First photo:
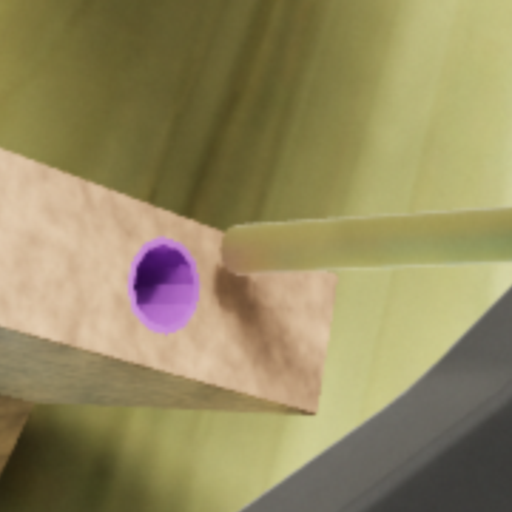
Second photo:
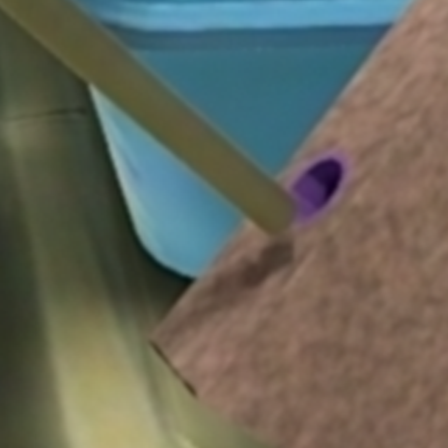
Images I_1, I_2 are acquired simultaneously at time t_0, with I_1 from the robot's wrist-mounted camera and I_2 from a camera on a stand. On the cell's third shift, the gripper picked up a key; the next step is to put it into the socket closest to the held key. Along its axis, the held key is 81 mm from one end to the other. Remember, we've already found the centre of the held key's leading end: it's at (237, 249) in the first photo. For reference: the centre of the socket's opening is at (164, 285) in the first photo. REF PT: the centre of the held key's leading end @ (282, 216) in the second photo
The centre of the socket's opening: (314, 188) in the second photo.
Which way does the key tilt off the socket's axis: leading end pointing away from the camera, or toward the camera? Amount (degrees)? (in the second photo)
Away, 1°
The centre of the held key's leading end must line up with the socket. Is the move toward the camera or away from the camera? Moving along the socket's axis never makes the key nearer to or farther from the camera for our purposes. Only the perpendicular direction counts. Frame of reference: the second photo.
Away
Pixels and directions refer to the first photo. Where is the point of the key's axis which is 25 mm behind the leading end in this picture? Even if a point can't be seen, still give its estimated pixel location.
(461, 238)
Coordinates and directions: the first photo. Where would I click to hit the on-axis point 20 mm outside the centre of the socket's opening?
(337, 283)
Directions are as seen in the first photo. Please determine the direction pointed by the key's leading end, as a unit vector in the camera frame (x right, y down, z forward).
[-0.80, 0.07, 0.59]
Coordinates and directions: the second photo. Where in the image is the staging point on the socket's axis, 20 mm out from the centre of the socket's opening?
(173, 66)
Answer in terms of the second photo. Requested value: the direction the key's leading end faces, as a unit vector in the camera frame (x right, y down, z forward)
[0.69, 0.64, 0.33]
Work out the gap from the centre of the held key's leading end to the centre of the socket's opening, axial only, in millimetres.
4 mm
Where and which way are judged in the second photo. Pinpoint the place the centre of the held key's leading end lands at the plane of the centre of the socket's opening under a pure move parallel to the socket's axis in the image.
(306, 237)
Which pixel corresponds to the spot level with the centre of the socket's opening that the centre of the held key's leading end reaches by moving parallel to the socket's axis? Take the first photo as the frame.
(208, 250)
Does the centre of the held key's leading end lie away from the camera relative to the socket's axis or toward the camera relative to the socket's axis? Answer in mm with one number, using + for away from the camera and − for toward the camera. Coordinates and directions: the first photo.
6
